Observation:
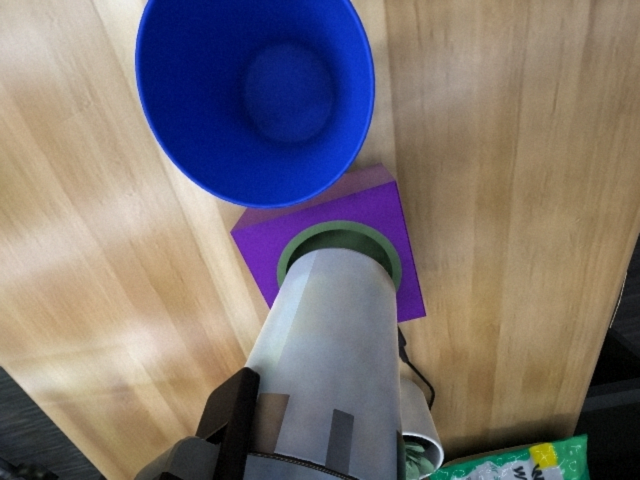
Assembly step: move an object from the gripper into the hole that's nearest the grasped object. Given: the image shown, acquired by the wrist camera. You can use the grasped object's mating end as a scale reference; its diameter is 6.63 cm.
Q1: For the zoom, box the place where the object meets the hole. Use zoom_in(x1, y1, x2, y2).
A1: zoom_in(190, 110, 560, 480)
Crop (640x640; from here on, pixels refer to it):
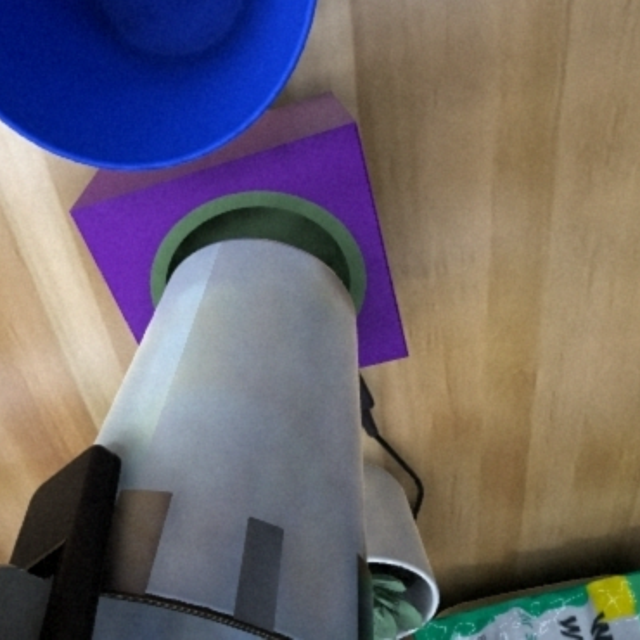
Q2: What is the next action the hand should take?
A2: Swing the object's tail end 11° right and 10° towards the camera, pivoting on its leading end. Move the object 0.9 mm towards the camera. Then push it straight in.
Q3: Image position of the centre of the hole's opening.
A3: (257, 290)
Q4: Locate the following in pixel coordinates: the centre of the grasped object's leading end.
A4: (259, 306)
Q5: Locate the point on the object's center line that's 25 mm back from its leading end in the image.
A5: (248, 364)
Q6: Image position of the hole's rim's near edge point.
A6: (251, 206)
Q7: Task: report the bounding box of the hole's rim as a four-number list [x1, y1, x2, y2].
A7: [165, 206, 349, 361]
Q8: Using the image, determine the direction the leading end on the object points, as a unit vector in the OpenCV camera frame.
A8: [0.20, -0.59, 0.78]
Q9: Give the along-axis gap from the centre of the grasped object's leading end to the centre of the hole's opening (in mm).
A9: 9.0
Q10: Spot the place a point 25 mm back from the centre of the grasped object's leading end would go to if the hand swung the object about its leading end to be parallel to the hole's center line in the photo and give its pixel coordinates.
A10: (263, 355)
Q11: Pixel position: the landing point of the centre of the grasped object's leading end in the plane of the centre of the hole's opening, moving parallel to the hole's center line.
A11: (258, 292)
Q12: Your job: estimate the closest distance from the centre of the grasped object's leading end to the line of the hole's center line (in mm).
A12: 0.9
